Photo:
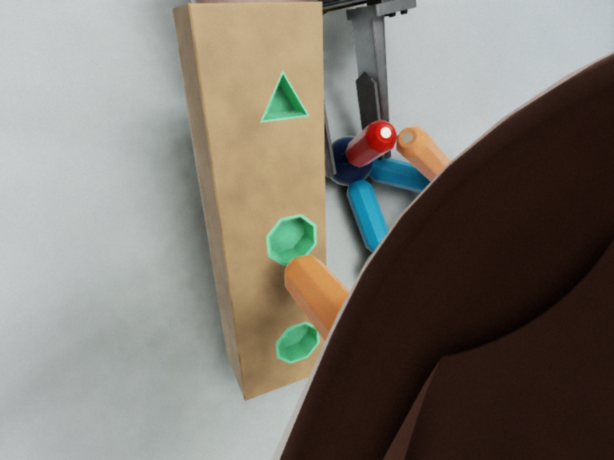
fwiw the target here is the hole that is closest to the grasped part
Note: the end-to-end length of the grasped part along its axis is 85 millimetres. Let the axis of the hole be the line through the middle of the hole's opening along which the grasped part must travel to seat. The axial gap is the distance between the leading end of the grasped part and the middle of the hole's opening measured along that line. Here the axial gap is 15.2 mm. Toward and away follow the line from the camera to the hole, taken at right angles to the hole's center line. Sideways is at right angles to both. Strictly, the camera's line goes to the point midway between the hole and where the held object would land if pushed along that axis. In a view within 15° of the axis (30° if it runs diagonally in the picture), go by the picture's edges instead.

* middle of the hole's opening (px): (292, 240)
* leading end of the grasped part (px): (297, 267)
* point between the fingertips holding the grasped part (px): (378, 356)
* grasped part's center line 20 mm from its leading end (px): (318, 292)
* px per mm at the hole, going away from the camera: 1.8
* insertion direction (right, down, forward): [-0.41, -0.39, 0.82]
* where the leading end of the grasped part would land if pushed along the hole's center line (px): (284, 251)
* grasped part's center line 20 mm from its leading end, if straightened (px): (318, 291)
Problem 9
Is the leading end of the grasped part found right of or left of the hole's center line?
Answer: left
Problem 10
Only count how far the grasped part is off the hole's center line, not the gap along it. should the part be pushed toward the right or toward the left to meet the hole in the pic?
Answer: toward the right
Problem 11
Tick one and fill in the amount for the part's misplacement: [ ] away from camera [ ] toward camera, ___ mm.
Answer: Away from camera, 1.9 mm
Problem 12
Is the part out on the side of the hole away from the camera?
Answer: Yes
